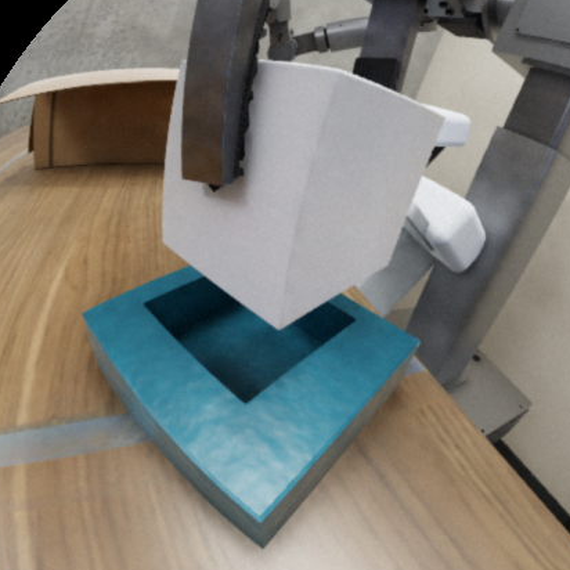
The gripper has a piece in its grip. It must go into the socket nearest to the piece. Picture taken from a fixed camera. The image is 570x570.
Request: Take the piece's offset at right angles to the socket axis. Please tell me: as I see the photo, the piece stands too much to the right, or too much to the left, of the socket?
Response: Too much to the right
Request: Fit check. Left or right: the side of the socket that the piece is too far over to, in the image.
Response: Right
